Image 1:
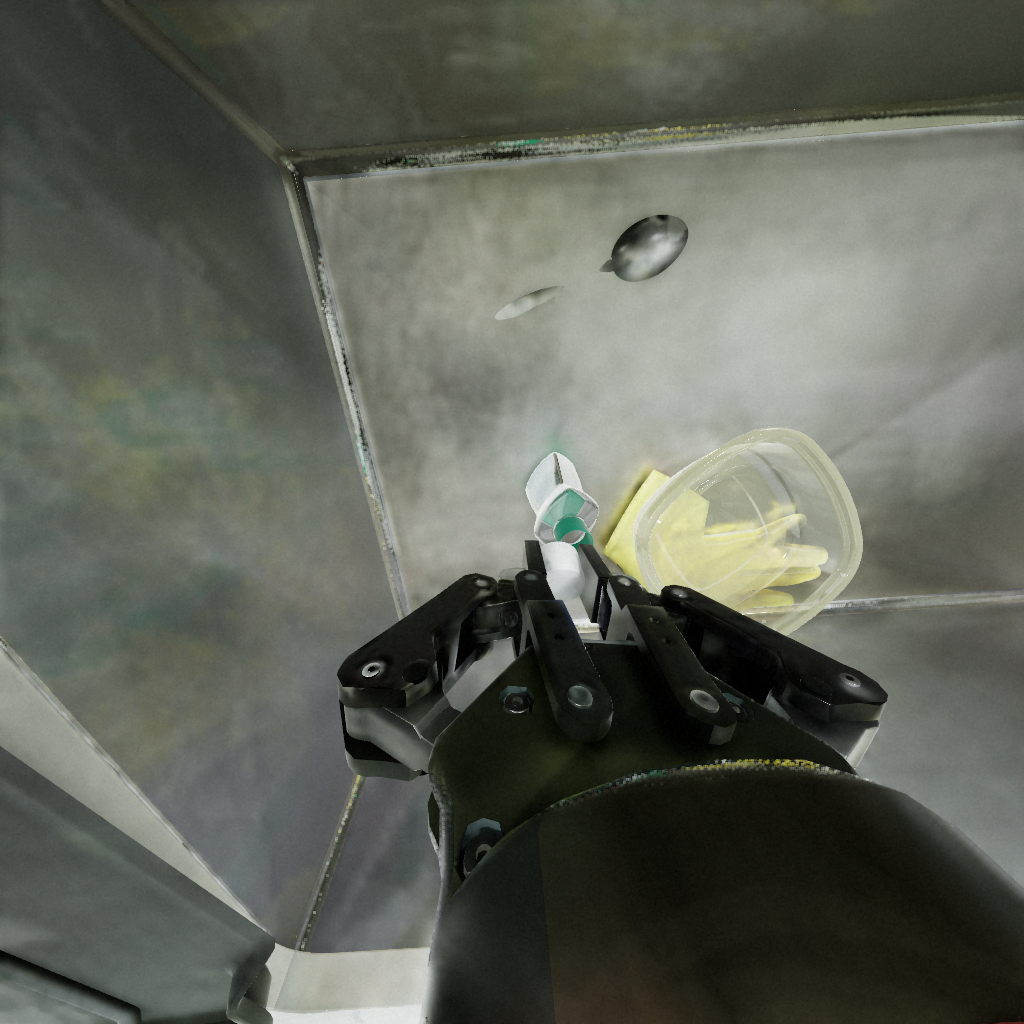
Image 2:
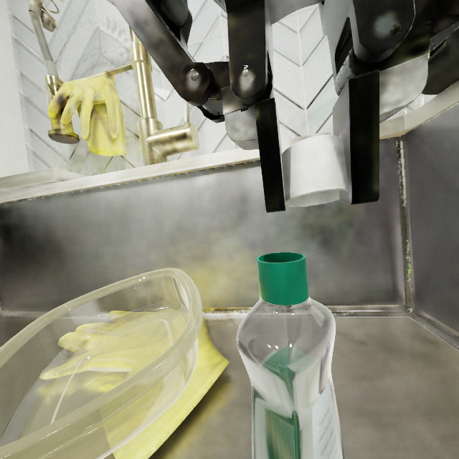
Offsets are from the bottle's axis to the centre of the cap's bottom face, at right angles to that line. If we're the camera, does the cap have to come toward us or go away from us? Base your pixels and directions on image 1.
away from us

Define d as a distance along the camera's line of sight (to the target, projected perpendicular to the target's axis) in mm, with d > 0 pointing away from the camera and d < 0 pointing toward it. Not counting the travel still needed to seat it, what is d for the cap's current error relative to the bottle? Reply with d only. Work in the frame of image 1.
-9.1

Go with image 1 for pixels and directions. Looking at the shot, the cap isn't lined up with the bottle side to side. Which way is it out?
Left

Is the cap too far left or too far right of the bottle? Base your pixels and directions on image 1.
left

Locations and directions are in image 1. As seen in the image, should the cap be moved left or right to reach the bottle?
Right

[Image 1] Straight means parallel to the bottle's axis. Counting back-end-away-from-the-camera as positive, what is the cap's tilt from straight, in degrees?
9 degrees

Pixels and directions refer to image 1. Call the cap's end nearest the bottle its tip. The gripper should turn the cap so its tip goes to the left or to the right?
So the tip goes to the left.

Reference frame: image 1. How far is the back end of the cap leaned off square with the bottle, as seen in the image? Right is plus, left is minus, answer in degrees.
-3°
